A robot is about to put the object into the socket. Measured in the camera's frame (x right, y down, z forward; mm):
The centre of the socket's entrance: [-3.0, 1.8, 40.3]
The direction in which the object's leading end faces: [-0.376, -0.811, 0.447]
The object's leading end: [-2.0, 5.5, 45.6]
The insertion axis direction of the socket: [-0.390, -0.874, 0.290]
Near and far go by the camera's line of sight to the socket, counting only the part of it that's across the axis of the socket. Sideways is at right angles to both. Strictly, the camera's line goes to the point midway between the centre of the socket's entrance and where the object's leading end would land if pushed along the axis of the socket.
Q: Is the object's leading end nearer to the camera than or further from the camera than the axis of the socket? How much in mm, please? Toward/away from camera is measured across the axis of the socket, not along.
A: Further, 6 mm
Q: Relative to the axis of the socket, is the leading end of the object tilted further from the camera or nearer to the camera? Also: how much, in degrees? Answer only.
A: Further, 10°
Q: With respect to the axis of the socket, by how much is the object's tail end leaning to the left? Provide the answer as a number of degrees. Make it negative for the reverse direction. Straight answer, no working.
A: 0
